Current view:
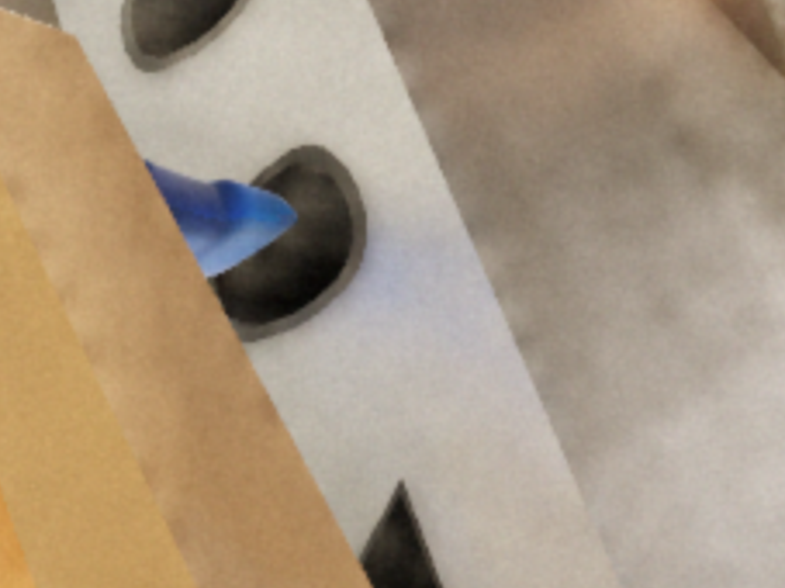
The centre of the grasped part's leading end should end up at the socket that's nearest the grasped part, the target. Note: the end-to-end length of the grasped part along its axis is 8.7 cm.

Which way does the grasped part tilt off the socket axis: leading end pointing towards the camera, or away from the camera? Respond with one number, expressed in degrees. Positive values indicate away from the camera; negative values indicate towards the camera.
+11.7

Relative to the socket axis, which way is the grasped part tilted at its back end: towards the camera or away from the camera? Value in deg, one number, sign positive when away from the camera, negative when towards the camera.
-11.7

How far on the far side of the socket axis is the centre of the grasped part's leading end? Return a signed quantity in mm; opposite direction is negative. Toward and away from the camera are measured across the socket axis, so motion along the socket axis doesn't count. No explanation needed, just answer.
+0.5

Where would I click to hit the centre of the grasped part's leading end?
(256, 240)

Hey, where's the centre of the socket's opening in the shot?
(279, 246)

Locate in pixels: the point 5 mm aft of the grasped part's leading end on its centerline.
(217, 232)

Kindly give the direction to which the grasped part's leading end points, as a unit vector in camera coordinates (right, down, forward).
[0.60, 0.22, 0.77]

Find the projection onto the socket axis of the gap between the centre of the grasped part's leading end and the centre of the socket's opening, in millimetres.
1.9 mm

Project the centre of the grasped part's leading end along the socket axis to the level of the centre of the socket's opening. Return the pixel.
(274, 243)
